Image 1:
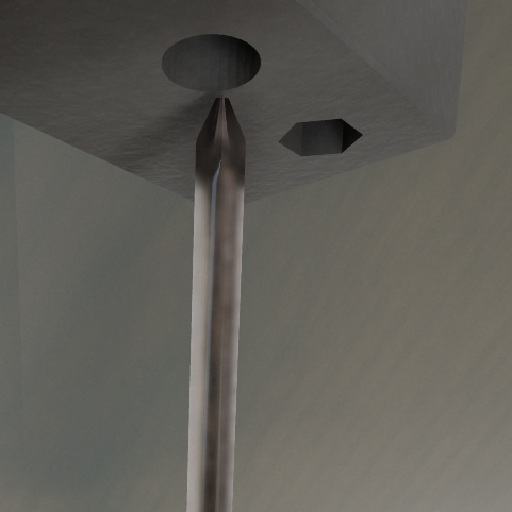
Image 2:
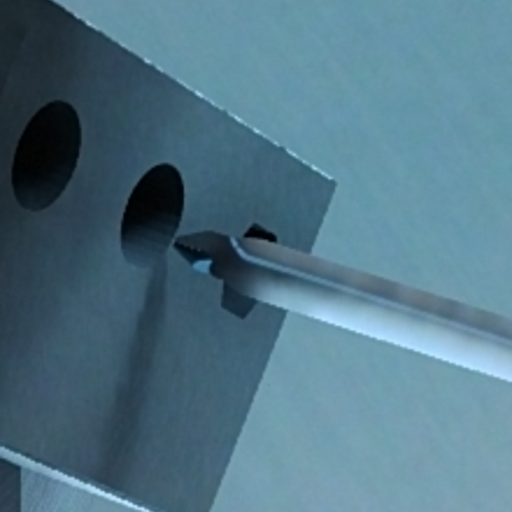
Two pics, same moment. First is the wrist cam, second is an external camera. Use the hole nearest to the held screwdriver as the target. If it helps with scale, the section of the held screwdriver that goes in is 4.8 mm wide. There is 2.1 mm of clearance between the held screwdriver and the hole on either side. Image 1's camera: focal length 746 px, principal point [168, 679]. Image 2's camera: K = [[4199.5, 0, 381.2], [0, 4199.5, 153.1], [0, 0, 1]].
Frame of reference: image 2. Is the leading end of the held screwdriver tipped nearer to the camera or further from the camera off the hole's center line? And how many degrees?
further, 1°
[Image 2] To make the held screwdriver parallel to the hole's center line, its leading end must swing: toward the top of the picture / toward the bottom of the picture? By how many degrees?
up, 1°
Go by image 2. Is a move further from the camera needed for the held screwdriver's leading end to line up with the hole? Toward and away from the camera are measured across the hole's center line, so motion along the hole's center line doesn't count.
no
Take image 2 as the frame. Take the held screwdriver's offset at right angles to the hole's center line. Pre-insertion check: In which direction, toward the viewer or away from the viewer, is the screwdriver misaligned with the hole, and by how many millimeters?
Away from the viewer, 3.0 mm
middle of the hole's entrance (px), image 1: [210, 64]
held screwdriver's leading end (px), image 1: [222, 98]
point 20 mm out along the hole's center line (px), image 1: [204, 302]
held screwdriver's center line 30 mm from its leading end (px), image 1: [212, 425]
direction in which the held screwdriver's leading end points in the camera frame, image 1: [0.02, -0.98, -0.21]
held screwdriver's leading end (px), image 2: [176, 242]
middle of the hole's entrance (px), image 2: [152, 216]
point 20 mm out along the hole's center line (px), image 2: [354, 283]
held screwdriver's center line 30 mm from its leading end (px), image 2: [481, 340]
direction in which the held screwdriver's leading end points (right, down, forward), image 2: [-0.84, -0.25, 0.48]
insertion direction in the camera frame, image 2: [-0.84, -0.26, 0.47]
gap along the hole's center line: 1.2 mm
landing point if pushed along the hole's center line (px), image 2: [164, 238]
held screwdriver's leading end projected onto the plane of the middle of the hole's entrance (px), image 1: [222, 83]
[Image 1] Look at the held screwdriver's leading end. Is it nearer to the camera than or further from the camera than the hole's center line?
further
